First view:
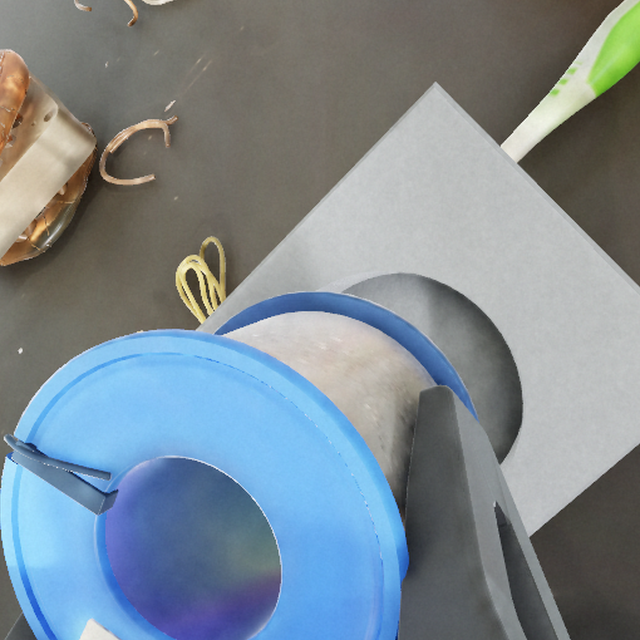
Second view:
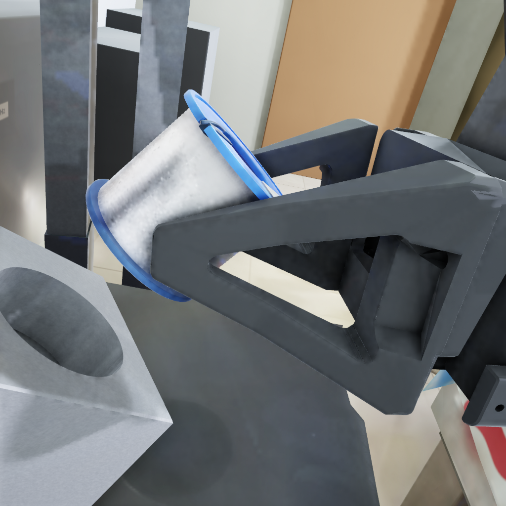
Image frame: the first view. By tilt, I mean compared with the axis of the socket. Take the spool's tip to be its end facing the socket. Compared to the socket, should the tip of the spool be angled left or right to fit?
Left.
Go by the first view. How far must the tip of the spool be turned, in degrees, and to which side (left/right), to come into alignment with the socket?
9 degrees, left
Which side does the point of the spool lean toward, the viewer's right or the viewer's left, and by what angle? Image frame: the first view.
The viewer's right, 9°
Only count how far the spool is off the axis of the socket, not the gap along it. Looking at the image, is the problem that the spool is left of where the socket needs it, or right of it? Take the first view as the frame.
It's left of it.
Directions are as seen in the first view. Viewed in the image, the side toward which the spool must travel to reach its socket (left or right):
Right
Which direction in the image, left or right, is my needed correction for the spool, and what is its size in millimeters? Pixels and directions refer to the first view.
Right, 2.8 mm
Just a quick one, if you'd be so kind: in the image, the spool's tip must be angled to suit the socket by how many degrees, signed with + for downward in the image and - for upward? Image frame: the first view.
+7°
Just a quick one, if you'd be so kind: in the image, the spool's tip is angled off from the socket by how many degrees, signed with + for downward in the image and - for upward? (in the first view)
-7°
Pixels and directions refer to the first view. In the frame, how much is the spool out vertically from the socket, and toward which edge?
2.2 mm, toward the bottom edge
